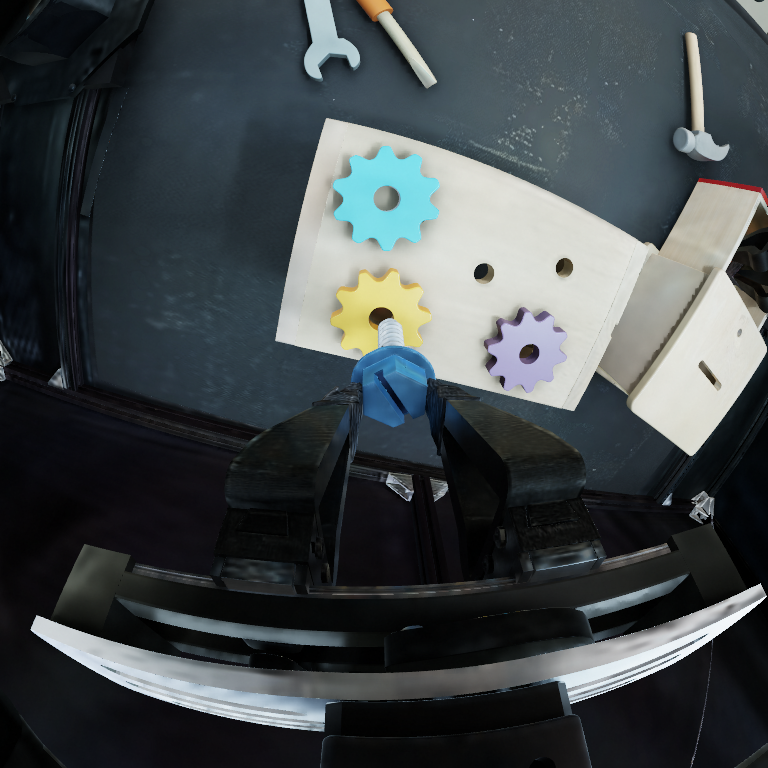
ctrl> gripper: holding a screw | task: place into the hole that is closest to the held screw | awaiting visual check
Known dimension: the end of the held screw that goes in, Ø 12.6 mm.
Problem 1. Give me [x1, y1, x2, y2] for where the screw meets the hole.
[330, 280, 430, 380]
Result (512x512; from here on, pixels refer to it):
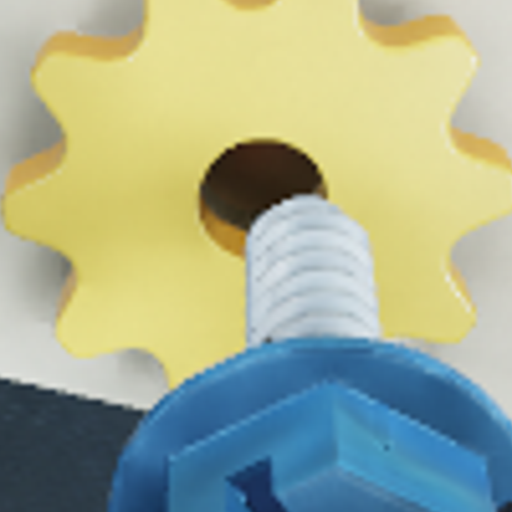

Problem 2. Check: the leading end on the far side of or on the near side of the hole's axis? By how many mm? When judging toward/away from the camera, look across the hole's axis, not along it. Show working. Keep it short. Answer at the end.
Leading end at [300, 245], hole at [262, 201]
Gap along the axis ≈ 8.7 mm
Pushed straight in, it lands at [295, 215]
Its miss has a component of 18.9 px to the far side
Scale that way ≈ 9.1 px/mm
Offset = 18.9 / 9.1 = 2.1 mm
Answer: far side, 2.1 mm

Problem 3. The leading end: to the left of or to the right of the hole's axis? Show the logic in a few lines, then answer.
Leading end at [300, 245], hole at [262, 201]
Gap along the axis ≈ 8.7 mm
Pushed straight in, it lands at [295, 215]
Its miss has a component of 30.7 px right
Scale that way ≈ 9.7 px/mm
Offset = 30.7 / 9.7 = 3.2 mm
Answer: right

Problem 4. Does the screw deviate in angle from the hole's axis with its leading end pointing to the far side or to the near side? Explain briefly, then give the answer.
Leading end at [300, 245]
30 mm back along its center line: [310, 407]
If it were straight, that would be at [320, 368]
The difference has a component of 39.0 px to the far side
At about 10.6 px/mm, that's 39.0 / 10.6 = 3.7 mm
Its back end leans asin(3.7 / 30) = 7° that way, so its leading end points to the near side
Answer: near side

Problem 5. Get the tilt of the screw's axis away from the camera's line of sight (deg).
28°

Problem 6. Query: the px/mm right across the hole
9.7

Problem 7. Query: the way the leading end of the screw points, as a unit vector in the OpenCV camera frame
[-0.02, -0.59, 0.81]

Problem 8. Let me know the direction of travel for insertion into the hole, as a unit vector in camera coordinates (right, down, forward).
[-0.05, -0.48, 0.87]

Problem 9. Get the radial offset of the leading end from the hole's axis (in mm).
3.8 mm
